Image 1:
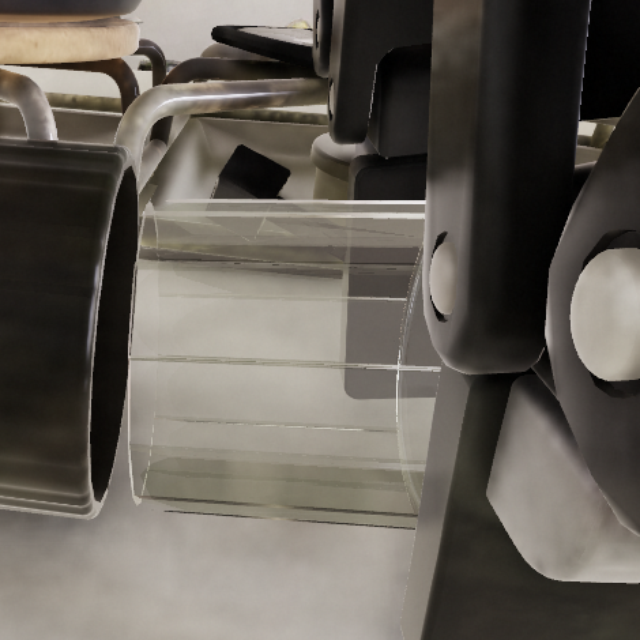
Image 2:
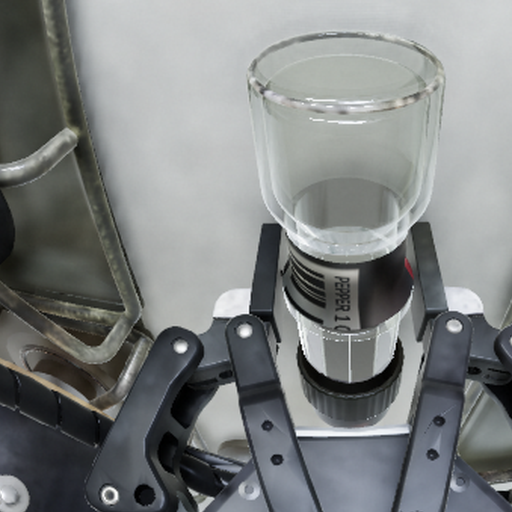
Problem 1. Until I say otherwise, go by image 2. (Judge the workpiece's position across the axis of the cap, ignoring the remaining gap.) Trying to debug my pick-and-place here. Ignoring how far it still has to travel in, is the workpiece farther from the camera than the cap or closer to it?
Farther
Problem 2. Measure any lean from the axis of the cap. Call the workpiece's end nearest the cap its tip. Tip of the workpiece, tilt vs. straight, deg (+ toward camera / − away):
-4°
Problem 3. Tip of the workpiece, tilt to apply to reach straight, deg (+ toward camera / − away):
4°
